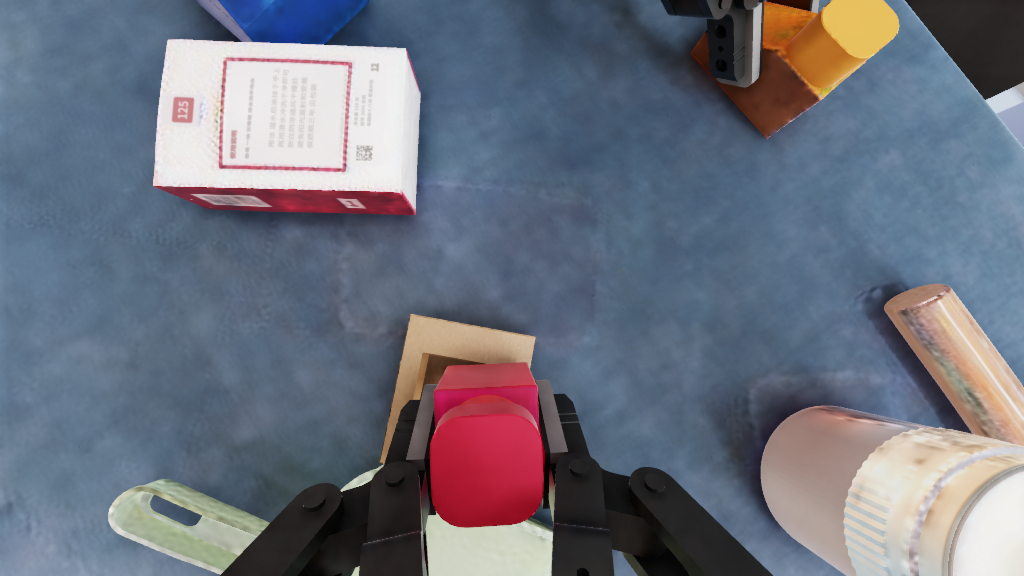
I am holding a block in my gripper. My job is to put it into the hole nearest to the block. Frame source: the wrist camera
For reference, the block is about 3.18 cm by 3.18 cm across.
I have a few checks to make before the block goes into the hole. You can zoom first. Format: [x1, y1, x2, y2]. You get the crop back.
[380, 306, 650, 576]
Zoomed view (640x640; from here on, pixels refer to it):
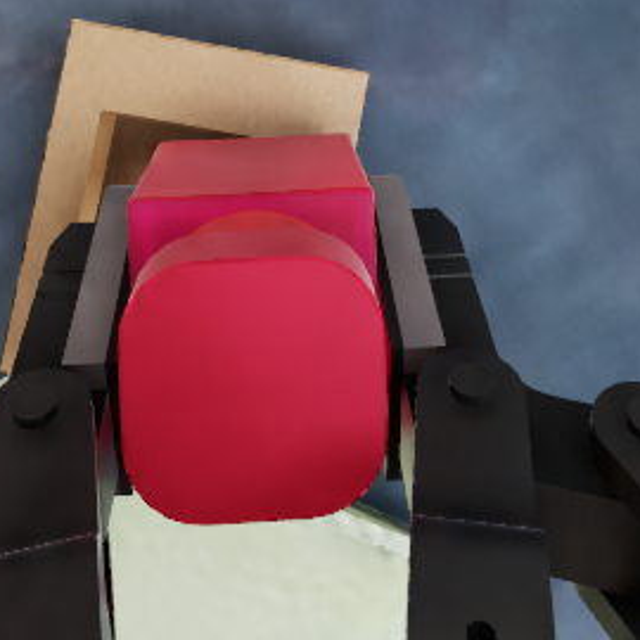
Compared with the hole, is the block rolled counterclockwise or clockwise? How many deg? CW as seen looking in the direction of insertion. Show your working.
Across its leading end, its midline runs from [162, 237] to [353, 227]
Matched to the hole, that would run from [164, 215] to [351, 248]
So it's rolled about 13° counterclockwise
Answer: counterclockwise, 13°
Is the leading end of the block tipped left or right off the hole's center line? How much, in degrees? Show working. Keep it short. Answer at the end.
Leading end at [258, 232]
50 mm back along its center line: [254, 356]
If it were straight, that would be at [249, 308]
The difference has a component of 5.0 px right
At about 8.63 px/mm, that's 5.0 / 8.63 = 0.6 mm
Its tail end leans asin(0.6 / 50) = 1° that way, so its leading end points left
Answer: left, 1°
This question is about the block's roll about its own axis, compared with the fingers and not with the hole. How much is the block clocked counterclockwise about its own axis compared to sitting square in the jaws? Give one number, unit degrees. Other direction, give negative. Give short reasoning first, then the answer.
Across its leading end, its midline runs from [162, 237] to [353, 227]
Square in the fingers, that would run from [162, 235] to [353, 228]
So it's rolled about 1° counterclockwise
Answer: 1
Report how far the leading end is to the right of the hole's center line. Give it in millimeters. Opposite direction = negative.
14.4
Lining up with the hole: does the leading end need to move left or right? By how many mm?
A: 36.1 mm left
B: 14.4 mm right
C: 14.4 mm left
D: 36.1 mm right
C
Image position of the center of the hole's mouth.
[175, 220]
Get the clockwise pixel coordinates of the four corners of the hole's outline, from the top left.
[101, 109], [285, 142], [250, 332], [62, 299]
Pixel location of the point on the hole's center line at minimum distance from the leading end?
[171, 225]
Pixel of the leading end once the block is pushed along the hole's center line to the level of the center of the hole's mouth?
[258, 226]
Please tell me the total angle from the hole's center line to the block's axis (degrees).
6°
